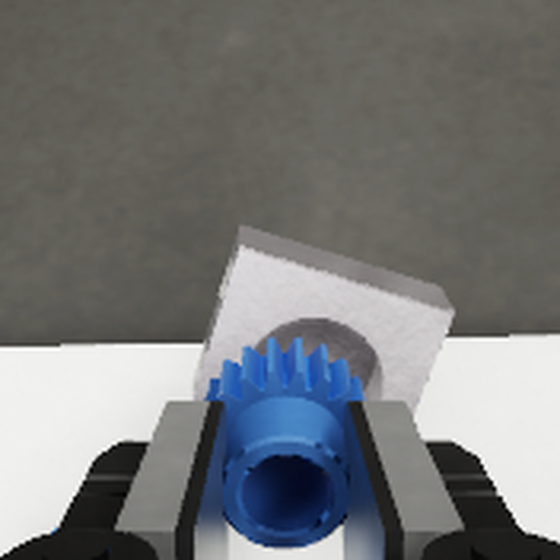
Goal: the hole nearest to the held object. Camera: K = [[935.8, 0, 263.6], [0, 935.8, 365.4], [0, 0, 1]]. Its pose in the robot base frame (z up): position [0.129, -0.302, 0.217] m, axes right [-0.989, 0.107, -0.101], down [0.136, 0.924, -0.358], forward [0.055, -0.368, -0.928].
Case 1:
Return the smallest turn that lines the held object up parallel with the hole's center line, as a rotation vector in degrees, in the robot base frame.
[4, -1, 1]

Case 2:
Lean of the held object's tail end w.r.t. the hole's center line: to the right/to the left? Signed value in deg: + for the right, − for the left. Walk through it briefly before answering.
Leading end at (284, 413)
20 mm back along its center line: (286, 494)
If it were straight, that would be at (287, 483)
The difference has a component of 2.0 px to the left
At about 8.72 px/mm, that's 2.0 / 8.72 = 0.2 mm
Its tail end leans asin(0.2 / 20) = 1° that way, so its leading end points to the right
Answer: -1

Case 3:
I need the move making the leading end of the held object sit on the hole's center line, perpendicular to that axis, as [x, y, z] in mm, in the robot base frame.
[-4.0, 5.9, -5.3]

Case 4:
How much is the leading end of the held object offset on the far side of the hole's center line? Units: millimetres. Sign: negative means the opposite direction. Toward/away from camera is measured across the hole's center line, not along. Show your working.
Leading end at (284, 413), hole at (312, 384)
Gap along the axis ≈ 28.1 mm
Pushed straight in, it lands at (281, 343)
Its miss has a component of 43.8 px nearer to the camera
Scale that way ≈ 5.71 px/mm
Offset = 43.8 / 5.71 = 7.7 mm
Answer: -7.7

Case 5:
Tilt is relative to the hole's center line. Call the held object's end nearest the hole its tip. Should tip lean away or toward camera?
away

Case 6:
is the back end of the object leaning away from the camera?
yes

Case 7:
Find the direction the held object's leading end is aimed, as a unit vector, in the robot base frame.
[-0.02, -0.72, -0.69]

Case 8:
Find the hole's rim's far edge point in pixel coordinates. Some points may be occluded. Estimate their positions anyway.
(317, 448)

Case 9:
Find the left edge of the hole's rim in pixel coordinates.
(241, 390)

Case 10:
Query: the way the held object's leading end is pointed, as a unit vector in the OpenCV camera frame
[0.01, -0.42, 0.91]
